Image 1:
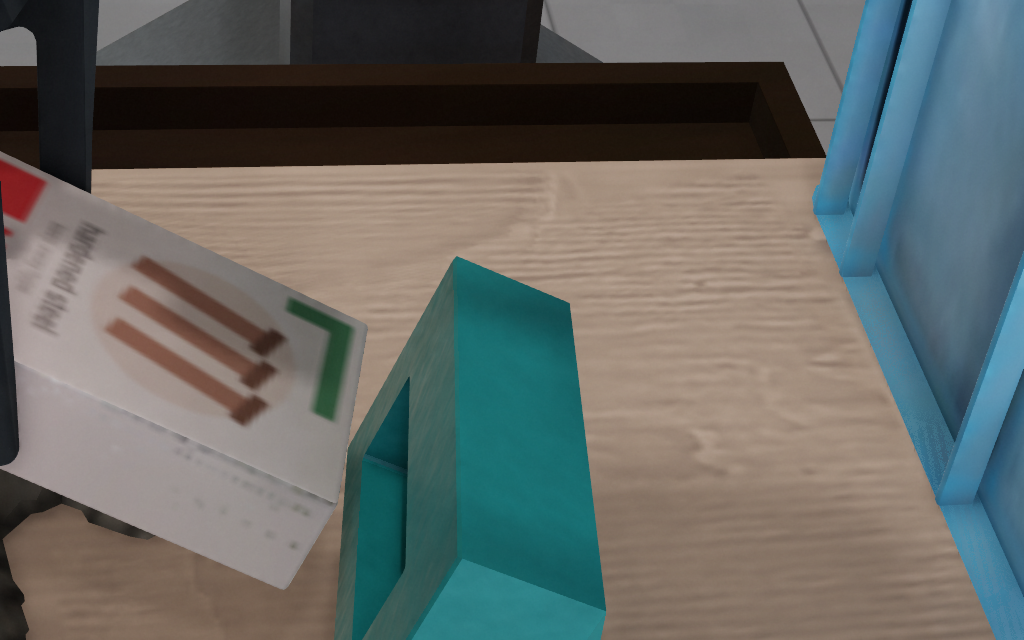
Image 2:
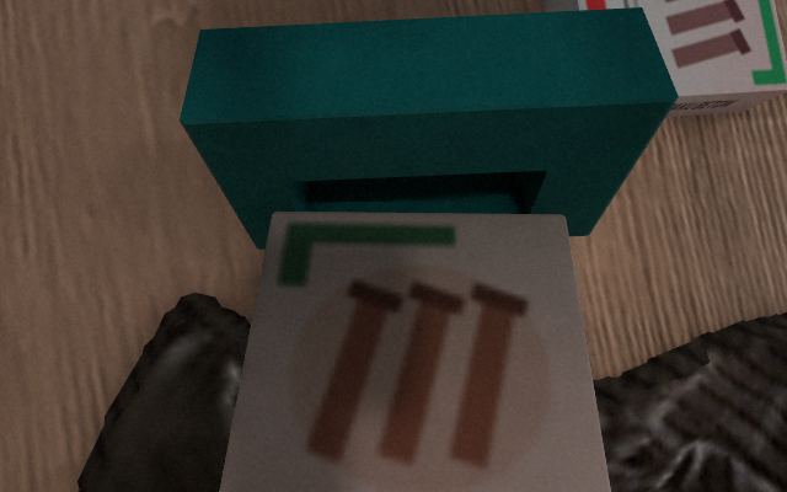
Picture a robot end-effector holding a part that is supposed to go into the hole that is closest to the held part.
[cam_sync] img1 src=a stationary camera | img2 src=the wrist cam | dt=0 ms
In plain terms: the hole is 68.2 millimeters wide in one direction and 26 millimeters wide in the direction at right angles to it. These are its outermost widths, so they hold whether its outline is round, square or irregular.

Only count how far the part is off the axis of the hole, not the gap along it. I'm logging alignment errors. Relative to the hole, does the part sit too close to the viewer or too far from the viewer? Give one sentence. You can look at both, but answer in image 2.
It sits too close to the viewer.
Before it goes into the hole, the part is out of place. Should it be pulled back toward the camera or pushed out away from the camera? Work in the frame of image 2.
Pushed out
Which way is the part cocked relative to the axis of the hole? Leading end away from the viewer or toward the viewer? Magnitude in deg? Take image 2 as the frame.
1° away
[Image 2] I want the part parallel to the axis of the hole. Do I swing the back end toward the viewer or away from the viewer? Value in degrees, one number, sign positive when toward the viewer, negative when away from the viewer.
-1
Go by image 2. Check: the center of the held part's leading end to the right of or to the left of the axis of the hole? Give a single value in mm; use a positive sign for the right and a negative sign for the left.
-0.2
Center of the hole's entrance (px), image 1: (382, 508)
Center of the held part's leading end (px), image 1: (330, 450)
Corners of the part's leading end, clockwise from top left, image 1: (370, 323), (339, 504), (285, 594), (323, 405)
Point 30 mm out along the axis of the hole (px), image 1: (252, 460)
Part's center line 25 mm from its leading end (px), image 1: (221, 402)
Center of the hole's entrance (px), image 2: (415, 203)
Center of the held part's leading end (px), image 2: (416, 238)
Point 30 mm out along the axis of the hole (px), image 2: (420, 303)
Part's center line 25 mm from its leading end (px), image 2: (415, 334)
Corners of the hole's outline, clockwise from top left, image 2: (283, 182), (547, 170), (527, 222), (303, 231)
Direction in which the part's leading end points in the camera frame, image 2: [0.03, -0.87, 0.48]
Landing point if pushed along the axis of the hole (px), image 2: (413, 185)
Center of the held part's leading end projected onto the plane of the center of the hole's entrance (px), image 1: (399, 476)
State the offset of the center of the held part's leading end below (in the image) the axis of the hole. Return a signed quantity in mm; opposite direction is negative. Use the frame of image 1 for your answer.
-7.6
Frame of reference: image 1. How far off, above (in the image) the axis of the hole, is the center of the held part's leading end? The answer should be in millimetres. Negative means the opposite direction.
+7.6
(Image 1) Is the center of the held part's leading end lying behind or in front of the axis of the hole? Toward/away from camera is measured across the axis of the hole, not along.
In front
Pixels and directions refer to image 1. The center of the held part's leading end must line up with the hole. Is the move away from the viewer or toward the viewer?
Away
